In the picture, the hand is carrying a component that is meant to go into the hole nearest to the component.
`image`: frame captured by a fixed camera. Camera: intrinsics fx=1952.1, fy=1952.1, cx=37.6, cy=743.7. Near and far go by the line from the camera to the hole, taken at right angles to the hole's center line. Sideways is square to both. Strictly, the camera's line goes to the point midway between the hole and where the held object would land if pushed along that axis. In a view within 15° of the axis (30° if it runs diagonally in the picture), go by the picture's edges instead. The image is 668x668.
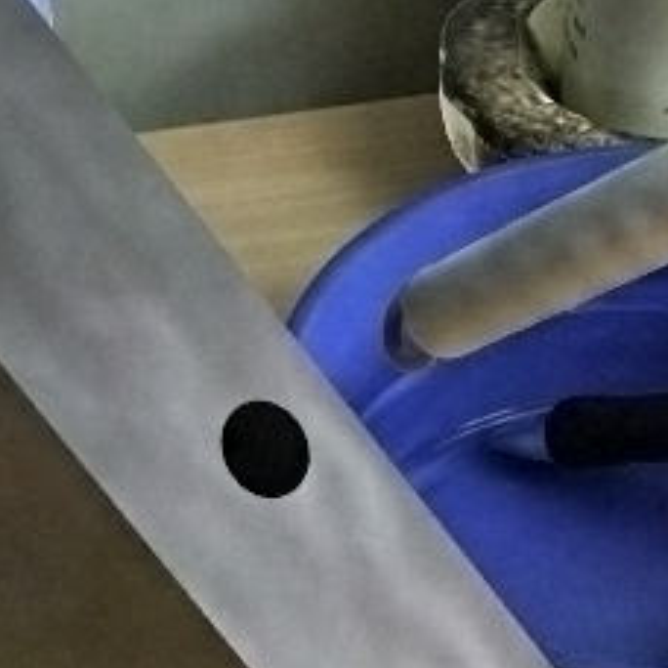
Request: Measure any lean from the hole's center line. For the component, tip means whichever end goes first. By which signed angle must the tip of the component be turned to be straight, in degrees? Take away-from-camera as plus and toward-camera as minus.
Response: +5°
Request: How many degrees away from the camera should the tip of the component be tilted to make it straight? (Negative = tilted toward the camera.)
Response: 5°
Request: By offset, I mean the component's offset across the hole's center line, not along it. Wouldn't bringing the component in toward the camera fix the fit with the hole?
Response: No
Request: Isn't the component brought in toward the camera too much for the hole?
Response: Yes
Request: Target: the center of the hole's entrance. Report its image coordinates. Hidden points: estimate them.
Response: [265, 449]
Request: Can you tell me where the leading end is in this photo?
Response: [385, 339]
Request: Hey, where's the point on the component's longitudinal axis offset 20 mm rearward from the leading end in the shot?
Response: [611, 231]
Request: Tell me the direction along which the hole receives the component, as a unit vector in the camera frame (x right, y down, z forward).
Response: [-0.39, 0.15, 0.91]
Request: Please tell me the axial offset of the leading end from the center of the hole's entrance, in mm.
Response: 29.3 mm
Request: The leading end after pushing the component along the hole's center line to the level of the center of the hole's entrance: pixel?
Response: [182, 465]
